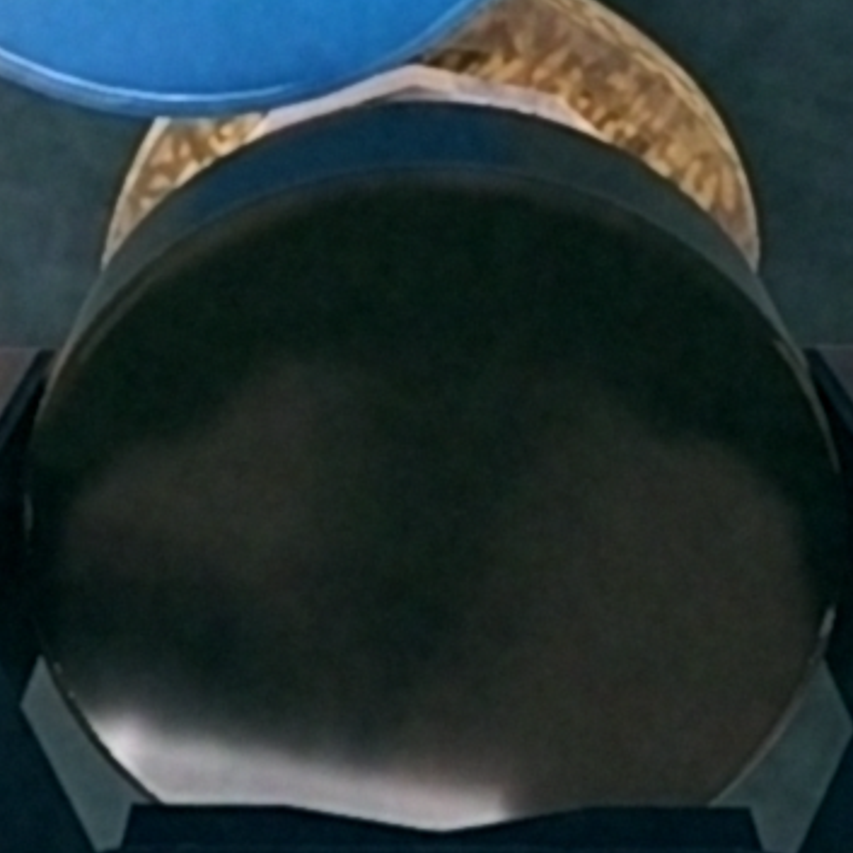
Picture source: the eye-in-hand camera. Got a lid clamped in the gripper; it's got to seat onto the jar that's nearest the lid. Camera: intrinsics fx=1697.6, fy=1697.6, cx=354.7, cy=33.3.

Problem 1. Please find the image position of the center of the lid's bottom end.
(426, 447)

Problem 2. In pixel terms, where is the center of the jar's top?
(428, 383)

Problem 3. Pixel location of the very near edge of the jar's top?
(422, 88)

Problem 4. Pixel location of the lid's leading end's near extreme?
(419, 95)

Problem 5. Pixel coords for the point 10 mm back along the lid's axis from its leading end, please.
(427, 510)

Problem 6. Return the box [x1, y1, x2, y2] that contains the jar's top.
[135, 91, 725, 663]

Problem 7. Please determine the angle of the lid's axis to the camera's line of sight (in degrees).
29.8

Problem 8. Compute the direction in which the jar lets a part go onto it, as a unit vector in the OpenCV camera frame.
[0.04, -0.12, 0.99]

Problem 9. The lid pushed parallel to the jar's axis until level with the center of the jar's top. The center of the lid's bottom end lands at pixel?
(425, 387)

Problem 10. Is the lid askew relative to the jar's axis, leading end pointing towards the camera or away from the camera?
towards

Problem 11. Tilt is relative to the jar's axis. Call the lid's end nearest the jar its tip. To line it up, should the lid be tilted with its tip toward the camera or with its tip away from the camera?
Tilt it 9.4° with its tip away from the camera.

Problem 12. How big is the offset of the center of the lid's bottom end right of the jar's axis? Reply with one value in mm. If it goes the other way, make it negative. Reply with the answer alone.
0

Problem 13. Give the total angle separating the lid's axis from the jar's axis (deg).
9.5

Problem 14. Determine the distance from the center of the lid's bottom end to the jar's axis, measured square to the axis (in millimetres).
1
